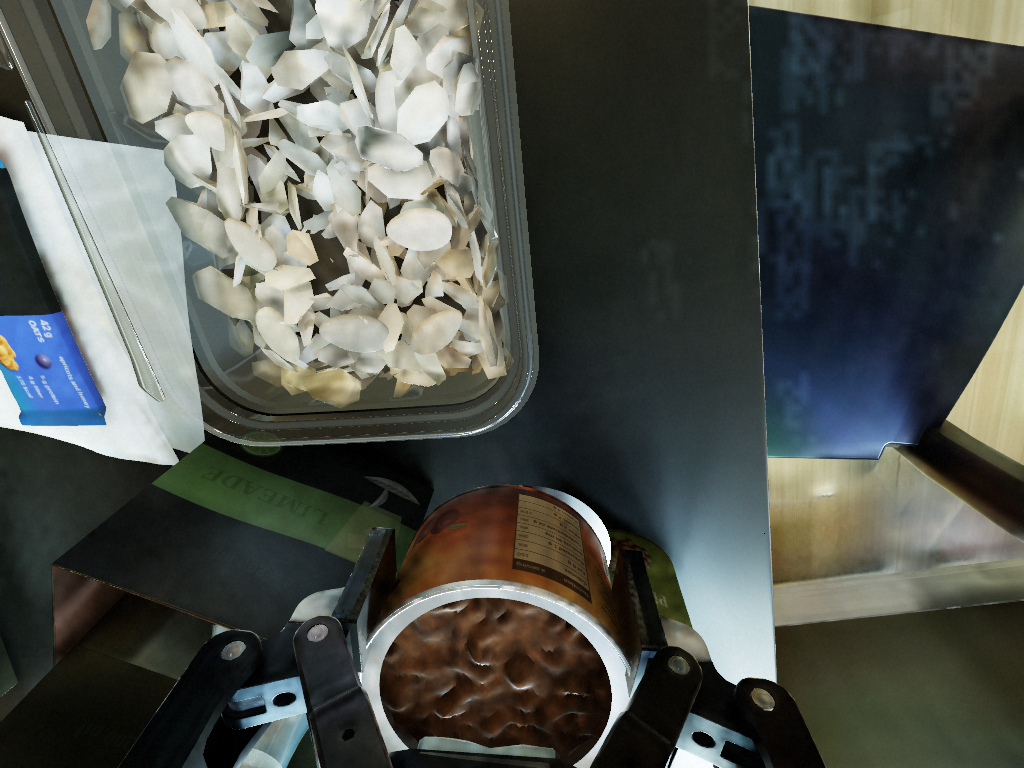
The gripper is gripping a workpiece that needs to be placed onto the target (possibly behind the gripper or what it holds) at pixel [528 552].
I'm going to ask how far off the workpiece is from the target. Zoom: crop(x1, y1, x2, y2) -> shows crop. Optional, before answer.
crop(300, 328, 740, 768)
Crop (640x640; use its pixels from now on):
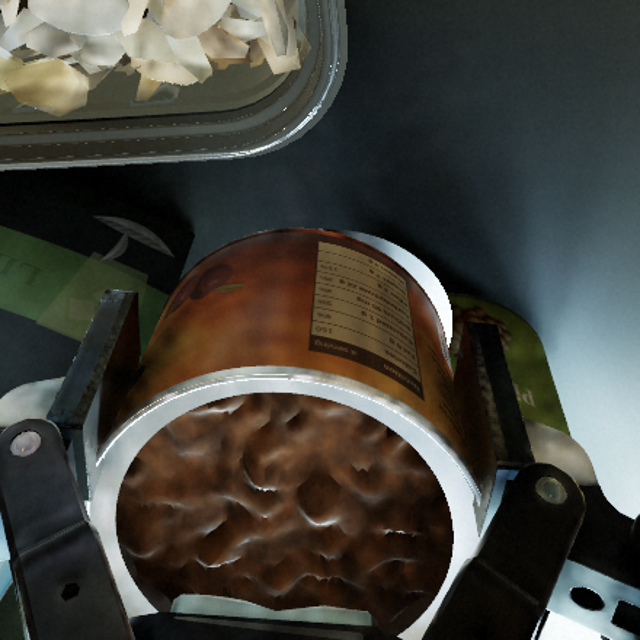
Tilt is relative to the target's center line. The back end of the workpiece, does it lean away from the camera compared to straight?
No
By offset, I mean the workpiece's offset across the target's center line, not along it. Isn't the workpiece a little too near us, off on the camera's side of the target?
No
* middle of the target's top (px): (332,326)
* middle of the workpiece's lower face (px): (300,361)
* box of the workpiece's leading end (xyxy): [156, 227, 448, 482]
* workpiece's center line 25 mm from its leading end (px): (293,424)
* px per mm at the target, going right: 3.3
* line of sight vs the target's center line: 44°
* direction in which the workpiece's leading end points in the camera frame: [0.05, -0.25, 0.97]
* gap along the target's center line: 12.5 mm
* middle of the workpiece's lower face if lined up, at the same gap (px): (331,358)
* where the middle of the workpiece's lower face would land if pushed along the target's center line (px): (303,329)
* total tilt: 10°
